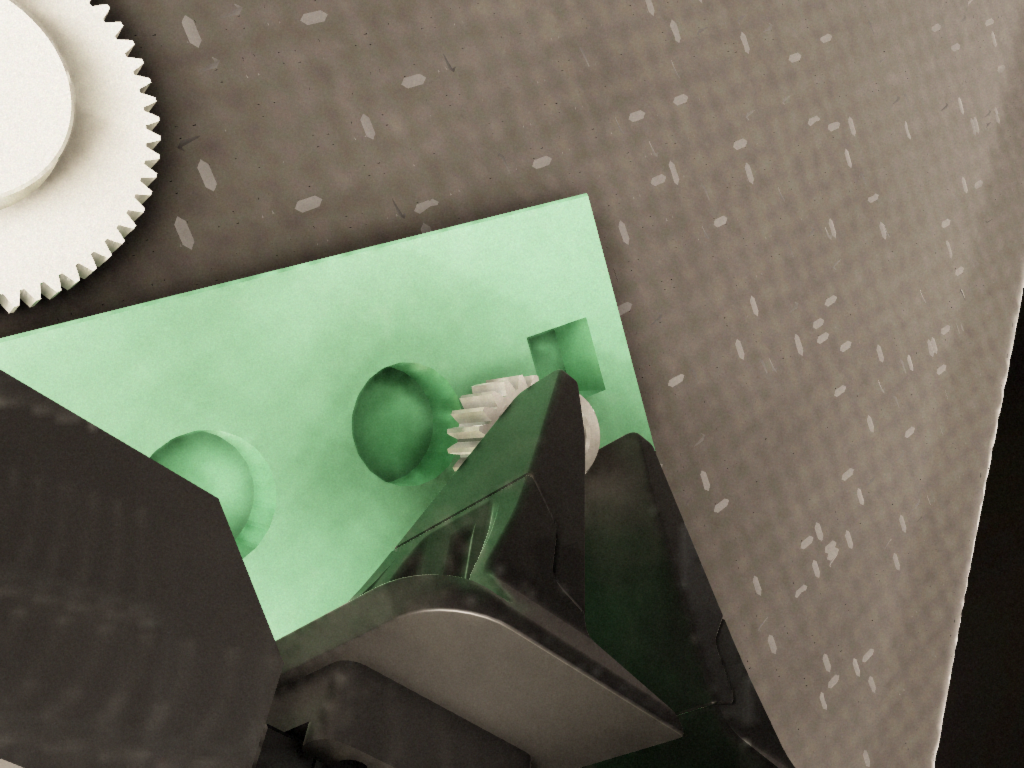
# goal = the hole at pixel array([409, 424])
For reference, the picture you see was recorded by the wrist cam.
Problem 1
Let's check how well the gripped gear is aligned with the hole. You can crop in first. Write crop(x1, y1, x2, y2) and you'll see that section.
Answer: crop(220, 280, 640, 700)
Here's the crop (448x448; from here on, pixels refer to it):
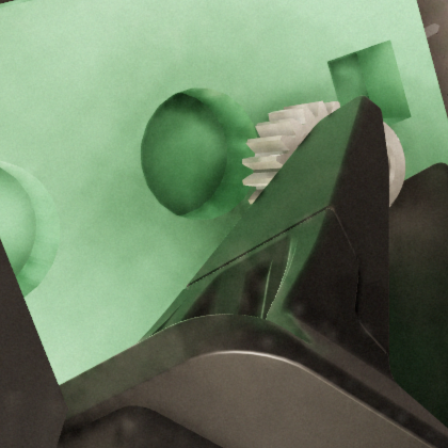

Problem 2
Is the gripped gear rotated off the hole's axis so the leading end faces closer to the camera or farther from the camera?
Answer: Closer

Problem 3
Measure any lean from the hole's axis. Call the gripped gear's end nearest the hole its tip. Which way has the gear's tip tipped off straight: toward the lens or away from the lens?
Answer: Toward the lens, by 3.1°.

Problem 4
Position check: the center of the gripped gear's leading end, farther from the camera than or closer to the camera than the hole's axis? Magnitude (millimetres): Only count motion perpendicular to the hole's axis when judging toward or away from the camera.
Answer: Farther, 14 mm

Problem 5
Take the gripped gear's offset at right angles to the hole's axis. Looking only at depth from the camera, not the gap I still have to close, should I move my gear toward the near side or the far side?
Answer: Toward the near side.
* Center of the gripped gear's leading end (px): (296, 170)
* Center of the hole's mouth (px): (202, 153)
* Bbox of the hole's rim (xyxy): [140, 88, 259, 219]
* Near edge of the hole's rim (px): (140, 152)
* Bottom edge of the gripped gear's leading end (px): (297, 235)
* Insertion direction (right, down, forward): [-0.55, 0.04, 0.83]
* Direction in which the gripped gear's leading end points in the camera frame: [-0.59, 0.09, 0.80]
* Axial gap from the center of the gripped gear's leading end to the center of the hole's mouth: 9 mm
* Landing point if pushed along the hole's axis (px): (269, 169)
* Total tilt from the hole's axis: 4.2°
